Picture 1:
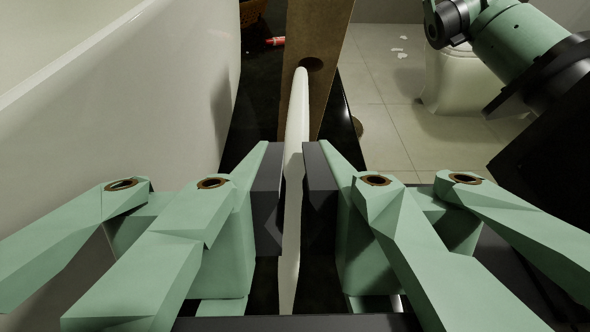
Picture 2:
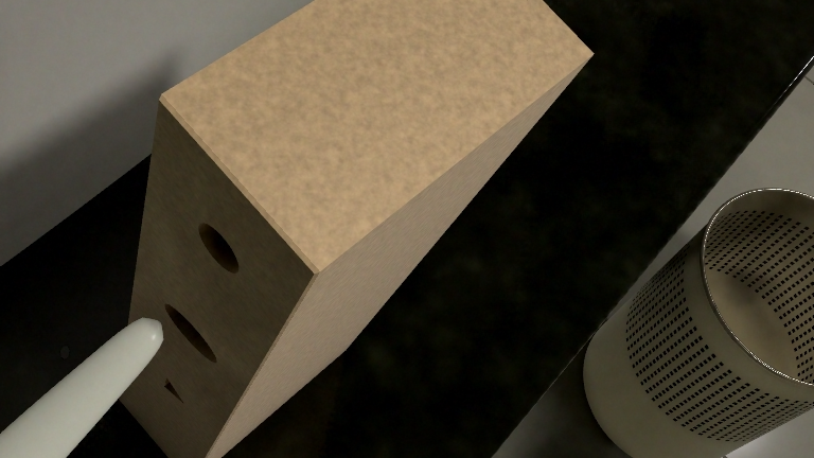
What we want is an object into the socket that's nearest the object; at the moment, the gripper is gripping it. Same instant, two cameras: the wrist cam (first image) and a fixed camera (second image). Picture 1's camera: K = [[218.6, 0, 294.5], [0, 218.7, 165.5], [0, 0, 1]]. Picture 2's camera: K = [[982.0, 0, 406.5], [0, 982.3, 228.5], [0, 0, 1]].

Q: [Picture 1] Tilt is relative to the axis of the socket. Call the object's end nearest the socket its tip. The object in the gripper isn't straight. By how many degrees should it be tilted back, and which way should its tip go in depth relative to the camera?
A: 28°, tip away from the camera
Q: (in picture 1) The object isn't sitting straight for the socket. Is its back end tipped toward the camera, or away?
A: Away
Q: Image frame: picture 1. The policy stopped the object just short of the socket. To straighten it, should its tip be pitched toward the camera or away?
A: Its tip should be pitched away from the camera.
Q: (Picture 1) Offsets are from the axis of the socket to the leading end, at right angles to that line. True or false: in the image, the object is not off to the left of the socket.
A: False
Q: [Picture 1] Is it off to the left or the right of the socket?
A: left
